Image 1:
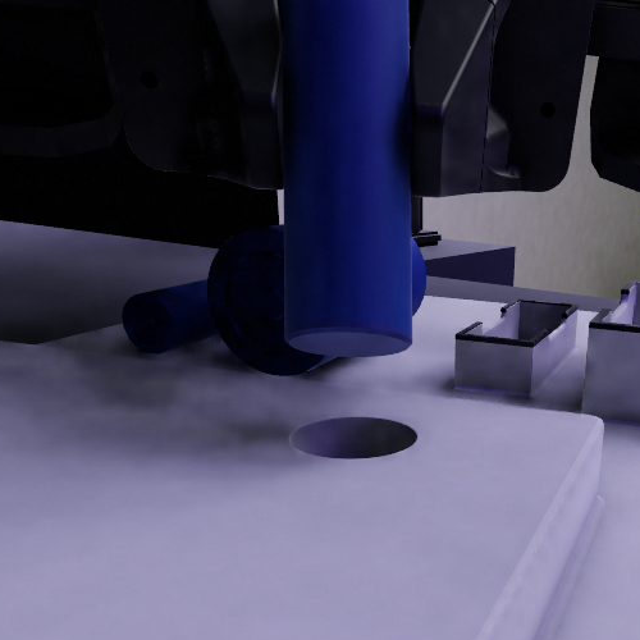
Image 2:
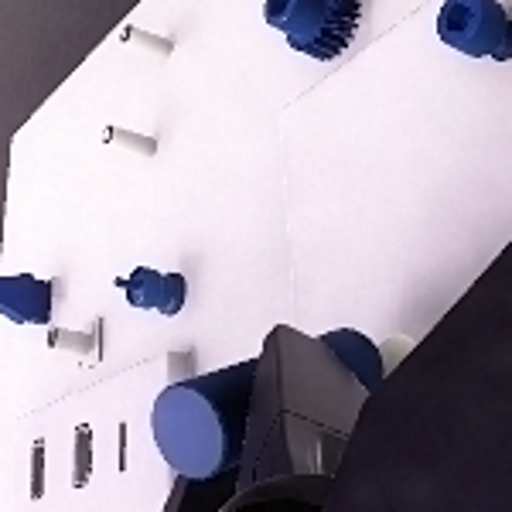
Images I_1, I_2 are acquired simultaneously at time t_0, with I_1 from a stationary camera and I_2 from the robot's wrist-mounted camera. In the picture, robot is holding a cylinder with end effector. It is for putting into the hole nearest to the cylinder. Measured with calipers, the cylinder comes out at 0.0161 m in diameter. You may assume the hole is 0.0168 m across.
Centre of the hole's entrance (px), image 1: (354, 435)
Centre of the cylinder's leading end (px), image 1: (349, 345)
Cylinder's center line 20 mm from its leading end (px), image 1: (348, 192)
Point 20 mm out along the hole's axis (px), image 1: (348, 285)
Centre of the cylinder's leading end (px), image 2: (350, 366)
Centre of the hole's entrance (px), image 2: (393, 374)
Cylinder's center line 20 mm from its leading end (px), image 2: (292, 390)
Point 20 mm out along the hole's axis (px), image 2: (321, 363)
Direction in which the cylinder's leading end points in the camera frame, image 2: [0.65, 0.01, 0.76]
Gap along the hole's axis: 12 mm
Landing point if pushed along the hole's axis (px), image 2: (393, 373)
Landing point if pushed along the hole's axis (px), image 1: (353, 436)
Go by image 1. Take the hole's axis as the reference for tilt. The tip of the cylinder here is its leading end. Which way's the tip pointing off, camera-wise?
Toward the camera.
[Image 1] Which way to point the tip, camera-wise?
Away from the camera.
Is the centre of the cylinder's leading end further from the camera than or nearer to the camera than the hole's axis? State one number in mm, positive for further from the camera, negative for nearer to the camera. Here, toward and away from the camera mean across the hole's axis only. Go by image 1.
0
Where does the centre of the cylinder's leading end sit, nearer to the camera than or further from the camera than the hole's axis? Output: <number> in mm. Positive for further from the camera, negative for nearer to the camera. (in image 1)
0
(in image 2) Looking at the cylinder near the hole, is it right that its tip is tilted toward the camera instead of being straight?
No
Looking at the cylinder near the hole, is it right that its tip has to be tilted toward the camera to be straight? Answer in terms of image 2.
Yes
